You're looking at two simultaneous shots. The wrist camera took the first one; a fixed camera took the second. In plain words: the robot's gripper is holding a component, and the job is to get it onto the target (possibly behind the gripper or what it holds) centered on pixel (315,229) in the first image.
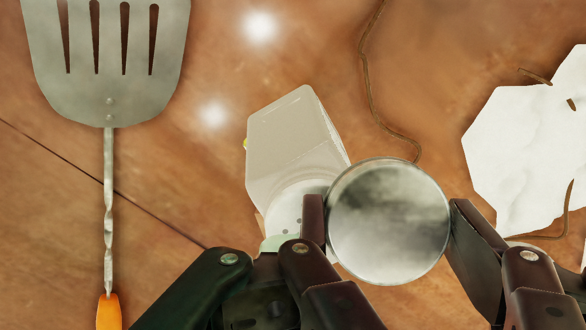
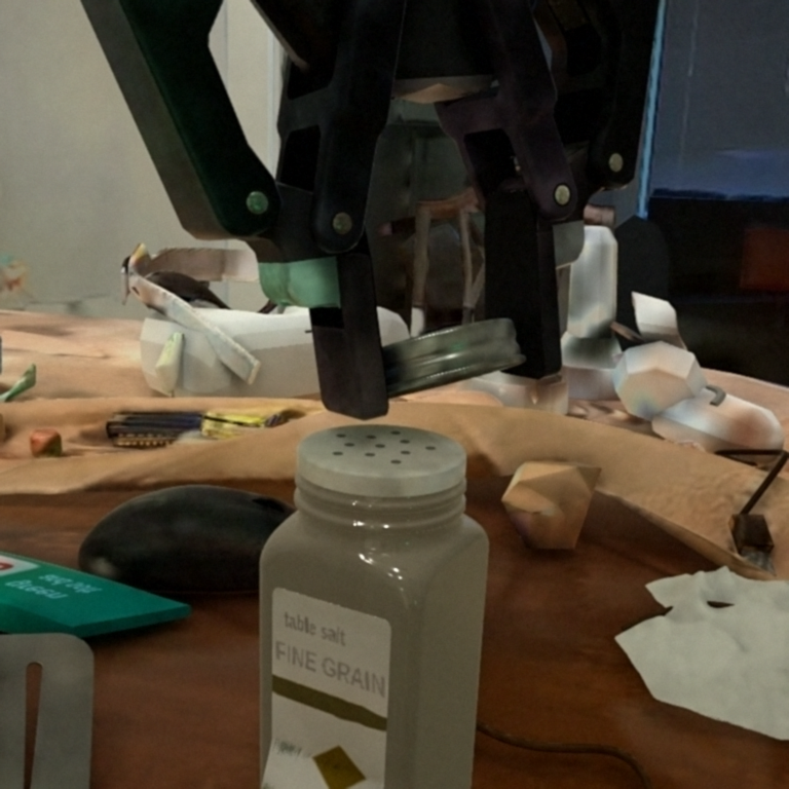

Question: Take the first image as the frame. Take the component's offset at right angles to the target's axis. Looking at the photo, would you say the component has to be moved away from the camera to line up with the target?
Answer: Yes
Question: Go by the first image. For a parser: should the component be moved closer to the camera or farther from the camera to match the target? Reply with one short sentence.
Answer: It should be moved farther from the camera.
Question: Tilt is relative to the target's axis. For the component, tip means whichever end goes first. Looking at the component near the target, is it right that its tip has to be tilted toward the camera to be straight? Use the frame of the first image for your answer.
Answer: Yes
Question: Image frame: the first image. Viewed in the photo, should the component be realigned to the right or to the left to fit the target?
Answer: Left
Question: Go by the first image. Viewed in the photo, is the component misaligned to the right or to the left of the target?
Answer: Right
